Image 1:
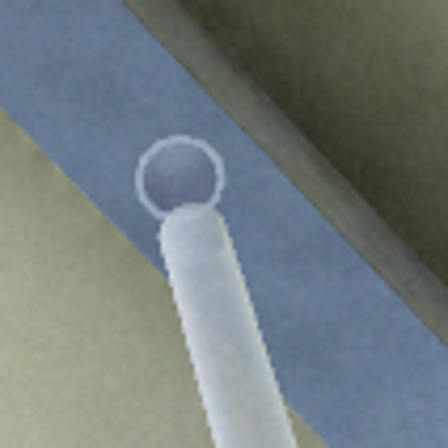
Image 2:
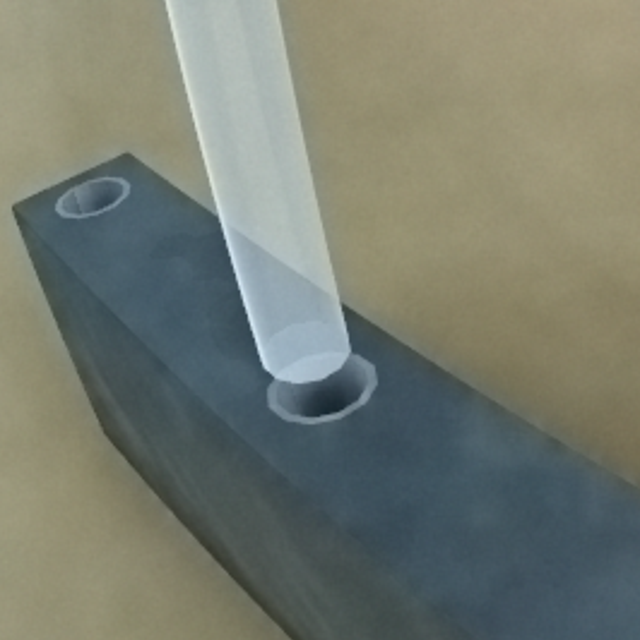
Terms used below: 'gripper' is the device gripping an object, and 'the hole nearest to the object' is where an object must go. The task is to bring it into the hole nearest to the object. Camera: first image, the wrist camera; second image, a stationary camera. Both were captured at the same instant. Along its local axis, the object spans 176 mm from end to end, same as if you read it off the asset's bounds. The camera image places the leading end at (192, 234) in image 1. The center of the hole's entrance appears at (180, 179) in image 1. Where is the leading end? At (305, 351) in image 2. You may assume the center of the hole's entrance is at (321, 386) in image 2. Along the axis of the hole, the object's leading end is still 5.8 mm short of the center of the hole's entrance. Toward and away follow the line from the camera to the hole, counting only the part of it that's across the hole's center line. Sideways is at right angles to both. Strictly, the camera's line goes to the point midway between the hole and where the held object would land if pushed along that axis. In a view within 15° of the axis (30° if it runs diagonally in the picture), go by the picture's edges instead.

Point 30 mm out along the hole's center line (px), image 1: (197, 281)
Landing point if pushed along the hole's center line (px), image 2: (327, 417)
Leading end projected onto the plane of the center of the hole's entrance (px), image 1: (189, 216)
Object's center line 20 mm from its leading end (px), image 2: (240, 86)
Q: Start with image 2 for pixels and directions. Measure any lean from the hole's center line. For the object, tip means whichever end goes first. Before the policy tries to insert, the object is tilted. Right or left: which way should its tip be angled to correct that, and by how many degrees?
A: Right, 1.6 degrees
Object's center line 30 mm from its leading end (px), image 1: (235, 377)
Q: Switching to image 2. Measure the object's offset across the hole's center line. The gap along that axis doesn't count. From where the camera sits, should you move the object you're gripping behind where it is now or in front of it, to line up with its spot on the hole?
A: Behind
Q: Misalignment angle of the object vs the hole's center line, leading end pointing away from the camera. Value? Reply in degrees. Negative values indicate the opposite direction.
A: 6.5
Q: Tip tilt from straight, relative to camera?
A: 6.5° away from the camera.
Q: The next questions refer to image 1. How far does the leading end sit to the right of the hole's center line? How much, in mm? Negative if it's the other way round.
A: 0.3
